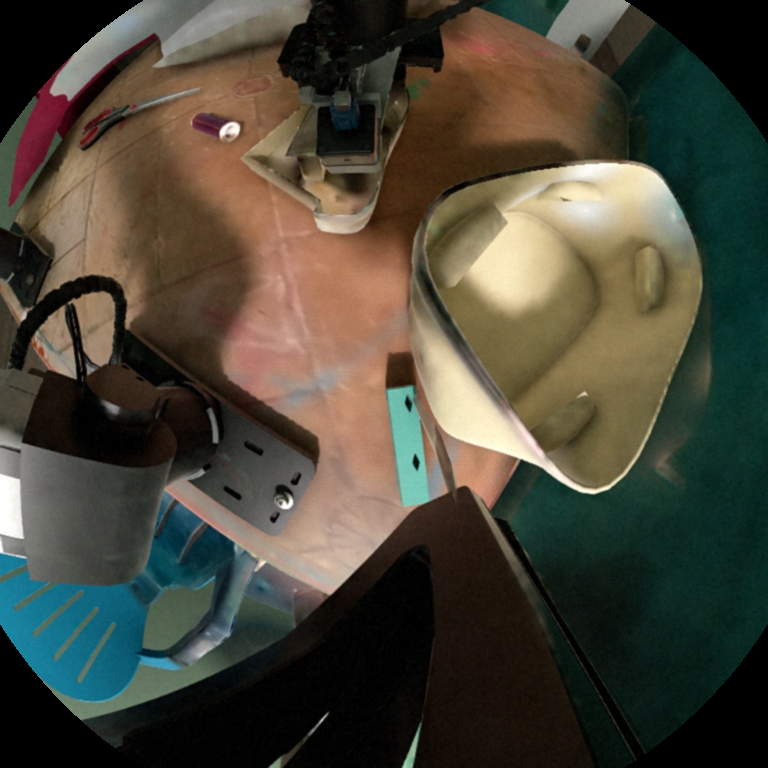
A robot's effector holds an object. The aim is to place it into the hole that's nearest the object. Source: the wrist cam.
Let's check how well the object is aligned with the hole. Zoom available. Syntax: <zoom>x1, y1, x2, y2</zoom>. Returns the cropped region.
<zoom>360, 350, 460, 450</zoom>
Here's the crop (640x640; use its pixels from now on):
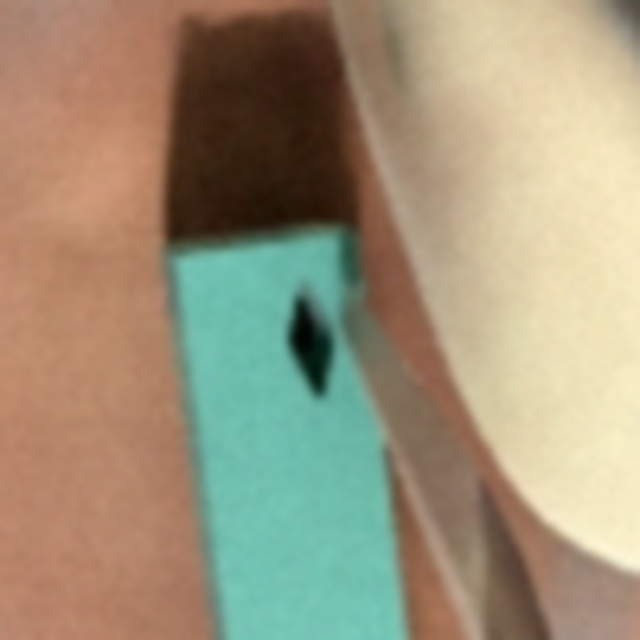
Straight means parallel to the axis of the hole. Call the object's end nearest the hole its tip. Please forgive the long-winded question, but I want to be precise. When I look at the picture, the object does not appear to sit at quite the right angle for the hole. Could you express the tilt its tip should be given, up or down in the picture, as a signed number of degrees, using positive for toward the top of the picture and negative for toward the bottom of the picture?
-4°
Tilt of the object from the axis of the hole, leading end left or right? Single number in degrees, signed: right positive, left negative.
5
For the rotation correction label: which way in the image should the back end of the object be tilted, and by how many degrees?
Right, 5°
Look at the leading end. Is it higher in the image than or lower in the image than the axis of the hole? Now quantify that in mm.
higher, 1.9 mm
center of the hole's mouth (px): (311, 339)
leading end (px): (351, 320)
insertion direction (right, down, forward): [-0.04, -0.01, 1.00]
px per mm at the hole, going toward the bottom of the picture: 10.6
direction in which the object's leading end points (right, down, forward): [0.04, -0.09, 0.99]
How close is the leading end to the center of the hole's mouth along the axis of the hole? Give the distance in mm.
Unclear when looking along the axis: probably 0 to 13 mm. A side view would settle it.
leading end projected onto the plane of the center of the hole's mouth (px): (348, 318)
